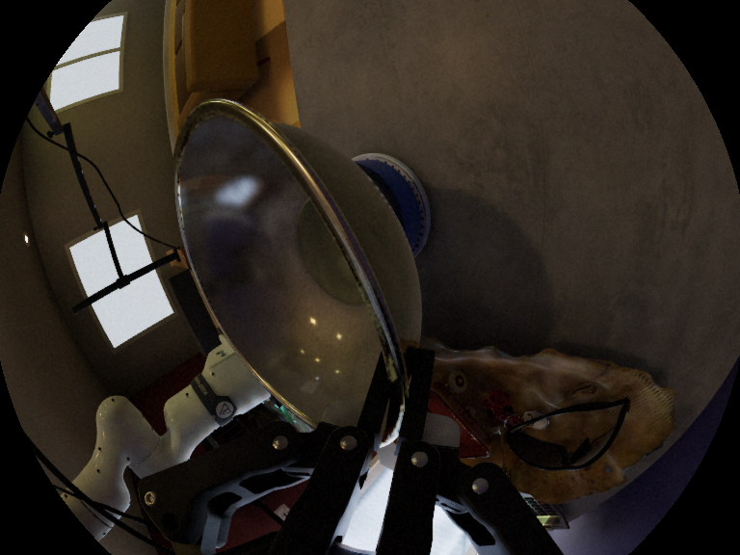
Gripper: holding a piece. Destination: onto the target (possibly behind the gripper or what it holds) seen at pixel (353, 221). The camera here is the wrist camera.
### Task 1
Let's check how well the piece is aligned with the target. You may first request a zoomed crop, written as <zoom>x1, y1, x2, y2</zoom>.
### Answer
<zoom>200, 40, 530, 370</zoom>
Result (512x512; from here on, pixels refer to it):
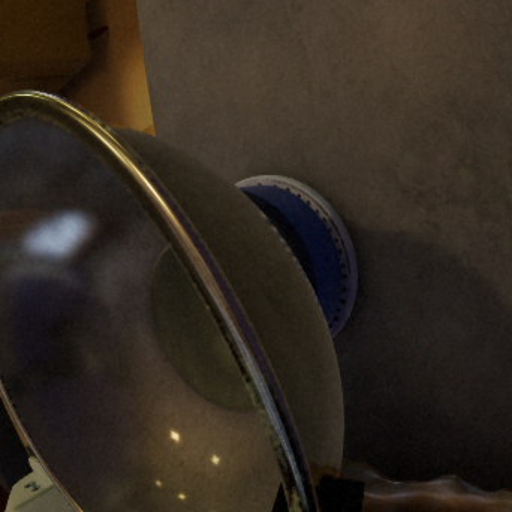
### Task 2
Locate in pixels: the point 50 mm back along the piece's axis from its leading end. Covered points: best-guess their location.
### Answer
(119, 380)
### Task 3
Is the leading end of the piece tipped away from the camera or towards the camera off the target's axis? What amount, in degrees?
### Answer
0°
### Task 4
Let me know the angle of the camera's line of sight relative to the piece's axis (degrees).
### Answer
51°
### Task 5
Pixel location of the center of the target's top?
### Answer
(237, 281)
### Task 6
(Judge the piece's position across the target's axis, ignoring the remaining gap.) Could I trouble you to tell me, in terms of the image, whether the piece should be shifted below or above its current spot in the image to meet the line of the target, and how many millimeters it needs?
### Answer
Above, 15.4 mm
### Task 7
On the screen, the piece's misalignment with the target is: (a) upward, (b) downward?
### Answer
(b) downward
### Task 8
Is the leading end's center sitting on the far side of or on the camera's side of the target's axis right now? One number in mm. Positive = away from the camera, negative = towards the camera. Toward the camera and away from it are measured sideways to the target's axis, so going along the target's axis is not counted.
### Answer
-8.0
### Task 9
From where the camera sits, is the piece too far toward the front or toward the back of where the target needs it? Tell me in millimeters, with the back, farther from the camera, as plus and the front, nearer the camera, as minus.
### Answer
-8.0 mm
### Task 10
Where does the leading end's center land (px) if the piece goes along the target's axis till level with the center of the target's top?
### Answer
(260, 304)
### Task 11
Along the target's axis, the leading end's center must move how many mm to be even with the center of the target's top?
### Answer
35.4 mm
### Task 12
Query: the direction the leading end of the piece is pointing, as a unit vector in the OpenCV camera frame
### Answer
[0.60, -0.43, 0.68]
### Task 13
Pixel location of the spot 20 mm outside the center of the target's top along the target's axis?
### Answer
(210, 292)
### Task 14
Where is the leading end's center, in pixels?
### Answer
(211, 329)
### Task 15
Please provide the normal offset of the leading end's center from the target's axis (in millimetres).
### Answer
17.3 mm
